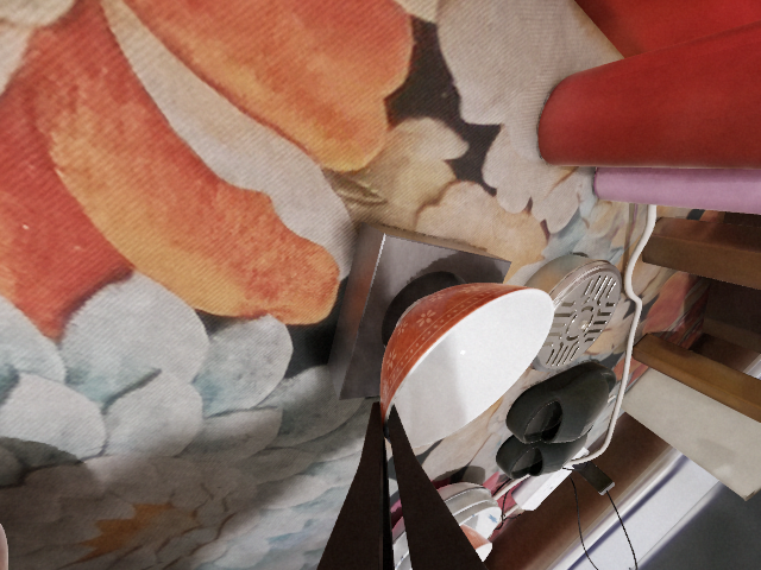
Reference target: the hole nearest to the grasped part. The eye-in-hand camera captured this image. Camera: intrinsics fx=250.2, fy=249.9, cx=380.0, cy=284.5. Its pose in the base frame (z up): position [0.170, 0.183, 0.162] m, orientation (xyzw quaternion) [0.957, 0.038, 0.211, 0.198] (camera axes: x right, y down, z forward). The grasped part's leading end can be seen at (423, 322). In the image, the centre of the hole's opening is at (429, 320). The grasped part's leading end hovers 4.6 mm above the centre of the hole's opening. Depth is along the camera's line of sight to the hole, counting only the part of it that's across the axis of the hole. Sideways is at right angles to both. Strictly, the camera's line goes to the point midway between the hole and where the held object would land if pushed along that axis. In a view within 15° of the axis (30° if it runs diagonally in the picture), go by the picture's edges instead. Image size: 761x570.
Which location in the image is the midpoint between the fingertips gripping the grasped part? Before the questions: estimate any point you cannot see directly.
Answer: (383, 407)
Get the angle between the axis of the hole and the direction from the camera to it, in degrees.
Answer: 47
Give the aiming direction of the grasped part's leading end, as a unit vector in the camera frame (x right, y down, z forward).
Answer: [-0.46, -0.51, 0.73]
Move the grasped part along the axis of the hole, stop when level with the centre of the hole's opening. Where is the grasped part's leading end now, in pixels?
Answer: (419, 318)
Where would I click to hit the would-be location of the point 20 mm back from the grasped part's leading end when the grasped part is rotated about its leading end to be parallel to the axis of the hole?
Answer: (440, 339)
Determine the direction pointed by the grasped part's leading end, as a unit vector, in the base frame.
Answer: [-0.10, 0.13, -0.99]
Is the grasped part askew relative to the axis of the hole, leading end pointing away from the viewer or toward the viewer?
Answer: Toward
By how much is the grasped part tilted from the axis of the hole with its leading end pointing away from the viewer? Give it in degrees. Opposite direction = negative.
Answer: -9
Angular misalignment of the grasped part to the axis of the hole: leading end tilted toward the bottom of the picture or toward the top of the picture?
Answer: Up
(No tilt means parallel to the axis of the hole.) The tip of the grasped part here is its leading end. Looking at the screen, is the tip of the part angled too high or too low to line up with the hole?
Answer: Too high
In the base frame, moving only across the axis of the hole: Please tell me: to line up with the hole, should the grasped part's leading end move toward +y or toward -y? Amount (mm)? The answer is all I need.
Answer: 1.9 mm -y
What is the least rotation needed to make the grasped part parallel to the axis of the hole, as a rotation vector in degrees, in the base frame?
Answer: [-8, -6, 0]
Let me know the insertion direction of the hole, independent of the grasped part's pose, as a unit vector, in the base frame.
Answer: [0.00, 0.00, -1.00]
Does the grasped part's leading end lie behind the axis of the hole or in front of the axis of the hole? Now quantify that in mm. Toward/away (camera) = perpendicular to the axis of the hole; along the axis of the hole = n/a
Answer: 7.9 mm in front
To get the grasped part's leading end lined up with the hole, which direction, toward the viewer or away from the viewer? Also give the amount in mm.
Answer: 7.9 mm away
